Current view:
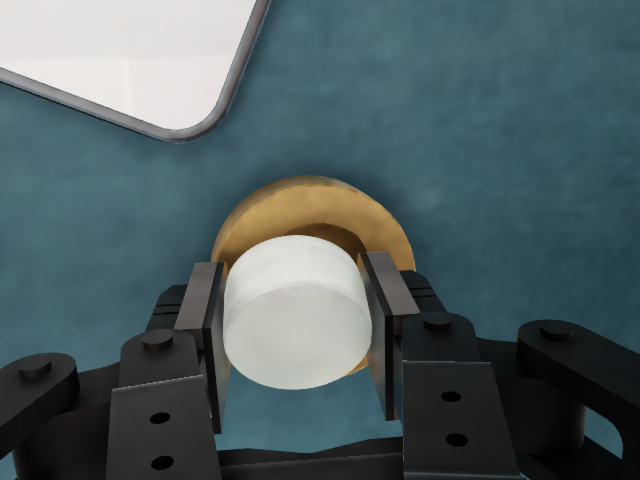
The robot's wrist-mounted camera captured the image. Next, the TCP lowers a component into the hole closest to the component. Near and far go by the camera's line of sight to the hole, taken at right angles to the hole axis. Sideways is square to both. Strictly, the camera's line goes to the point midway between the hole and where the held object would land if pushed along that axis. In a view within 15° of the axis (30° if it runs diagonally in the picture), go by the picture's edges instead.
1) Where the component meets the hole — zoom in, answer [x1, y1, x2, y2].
[120, 100, 470, 450]
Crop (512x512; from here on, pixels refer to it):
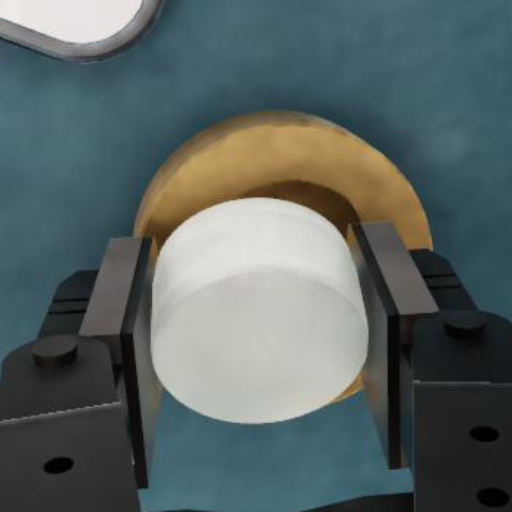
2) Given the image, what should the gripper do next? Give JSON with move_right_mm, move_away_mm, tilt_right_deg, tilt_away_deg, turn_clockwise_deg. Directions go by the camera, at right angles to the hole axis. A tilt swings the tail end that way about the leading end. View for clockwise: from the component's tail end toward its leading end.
{"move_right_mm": 4.9, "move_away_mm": 7.0, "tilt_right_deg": 14, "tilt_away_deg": -20, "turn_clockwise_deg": 0}
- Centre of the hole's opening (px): (287, 274)
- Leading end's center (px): (254, 275)
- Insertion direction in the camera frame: [-0.17, -0.22, 0.96]
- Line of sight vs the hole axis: 20°
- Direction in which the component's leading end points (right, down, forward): [-0.09, -0.61, 0.79]
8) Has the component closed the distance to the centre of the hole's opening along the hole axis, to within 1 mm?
No
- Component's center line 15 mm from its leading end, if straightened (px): (269, 307)
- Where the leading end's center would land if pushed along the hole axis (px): (243, 253)
